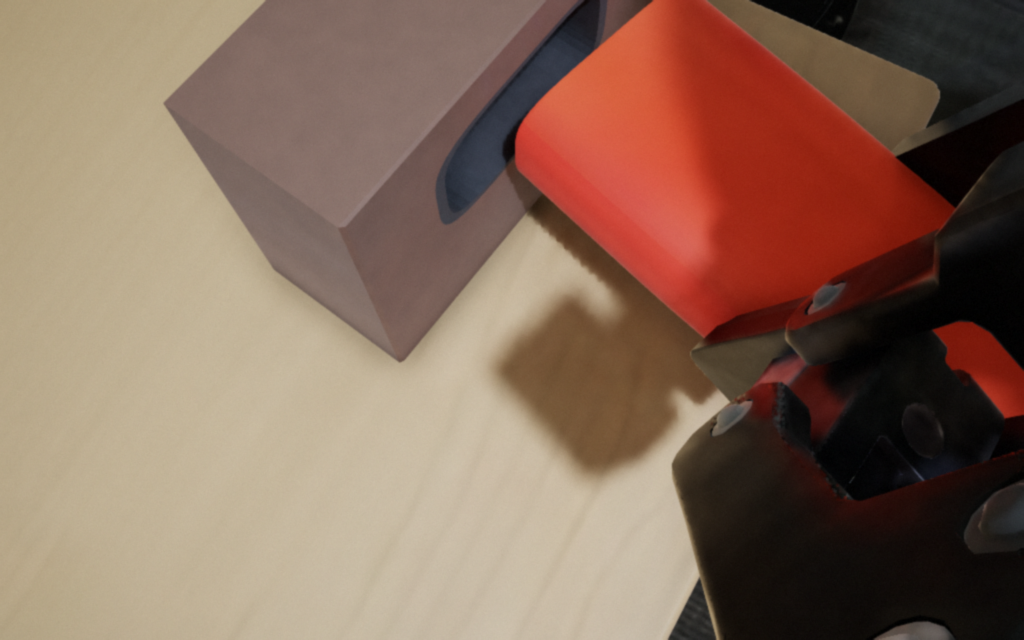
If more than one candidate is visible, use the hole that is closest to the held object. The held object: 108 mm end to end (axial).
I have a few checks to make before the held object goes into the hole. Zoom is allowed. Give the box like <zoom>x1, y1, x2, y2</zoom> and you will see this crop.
<zoom>310, 0, 910, 600</zoom>
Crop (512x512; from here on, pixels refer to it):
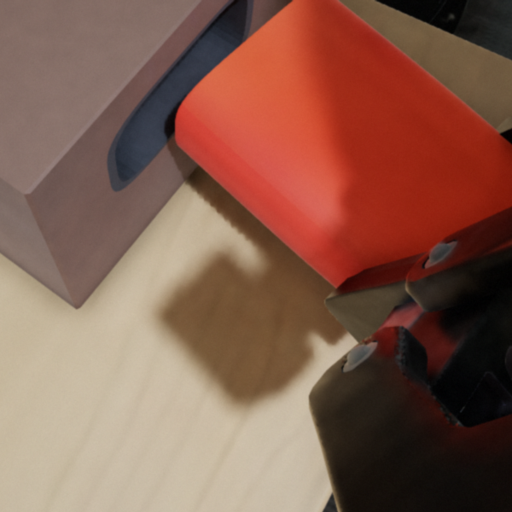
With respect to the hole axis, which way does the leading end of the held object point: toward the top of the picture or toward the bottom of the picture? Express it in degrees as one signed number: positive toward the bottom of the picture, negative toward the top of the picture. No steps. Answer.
-8
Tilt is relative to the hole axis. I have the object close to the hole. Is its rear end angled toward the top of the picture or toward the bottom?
Bottom
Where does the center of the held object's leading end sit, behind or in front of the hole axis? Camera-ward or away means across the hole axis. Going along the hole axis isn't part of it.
behind
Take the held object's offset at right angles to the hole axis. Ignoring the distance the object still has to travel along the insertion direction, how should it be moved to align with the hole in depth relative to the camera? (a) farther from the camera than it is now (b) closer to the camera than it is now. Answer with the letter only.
b
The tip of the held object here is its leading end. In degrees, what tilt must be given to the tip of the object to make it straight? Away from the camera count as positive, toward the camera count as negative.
-4°
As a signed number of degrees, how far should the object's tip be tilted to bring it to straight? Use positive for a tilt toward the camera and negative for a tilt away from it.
+4°
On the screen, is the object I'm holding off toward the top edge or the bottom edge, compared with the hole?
top
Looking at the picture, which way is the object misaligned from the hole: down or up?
Up
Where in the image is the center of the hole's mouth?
[183, 89]
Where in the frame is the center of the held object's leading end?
[246, 65]
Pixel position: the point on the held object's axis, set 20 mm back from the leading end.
[321, 129]
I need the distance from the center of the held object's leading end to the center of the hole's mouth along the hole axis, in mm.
8.0
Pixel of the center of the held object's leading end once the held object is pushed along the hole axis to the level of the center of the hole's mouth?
[214, 45]
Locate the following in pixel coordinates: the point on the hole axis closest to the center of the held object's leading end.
[216, 110]
